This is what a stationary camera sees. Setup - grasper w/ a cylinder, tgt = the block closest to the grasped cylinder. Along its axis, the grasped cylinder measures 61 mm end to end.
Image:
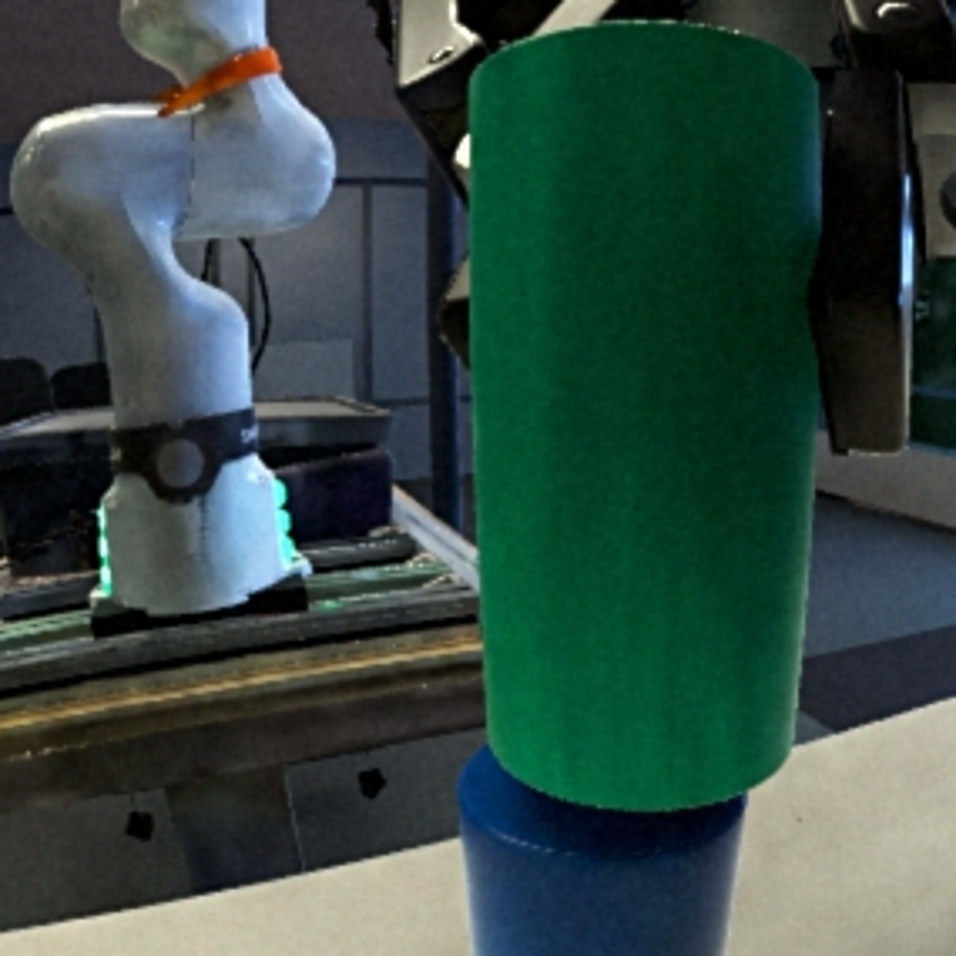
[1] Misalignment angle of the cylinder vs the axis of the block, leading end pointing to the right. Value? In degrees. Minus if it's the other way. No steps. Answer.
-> 1
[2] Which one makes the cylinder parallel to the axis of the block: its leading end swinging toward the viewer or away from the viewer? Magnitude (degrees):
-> away, 1 degree
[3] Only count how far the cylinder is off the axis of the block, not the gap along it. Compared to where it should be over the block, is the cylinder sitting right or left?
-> right
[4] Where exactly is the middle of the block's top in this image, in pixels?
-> [602, 775]
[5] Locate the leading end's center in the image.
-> [640, 734]
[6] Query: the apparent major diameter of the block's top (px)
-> 292 px
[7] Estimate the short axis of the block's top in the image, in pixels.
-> 148 px
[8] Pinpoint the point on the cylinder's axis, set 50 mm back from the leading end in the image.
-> [644, 195]
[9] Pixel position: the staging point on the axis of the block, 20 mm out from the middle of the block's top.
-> [606, 585]
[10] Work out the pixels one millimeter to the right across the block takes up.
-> 9.8
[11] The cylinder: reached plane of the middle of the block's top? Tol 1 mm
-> no
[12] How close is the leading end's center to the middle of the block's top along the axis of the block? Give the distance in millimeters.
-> 5.3 mm
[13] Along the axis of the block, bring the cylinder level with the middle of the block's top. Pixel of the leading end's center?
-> [638, 780]
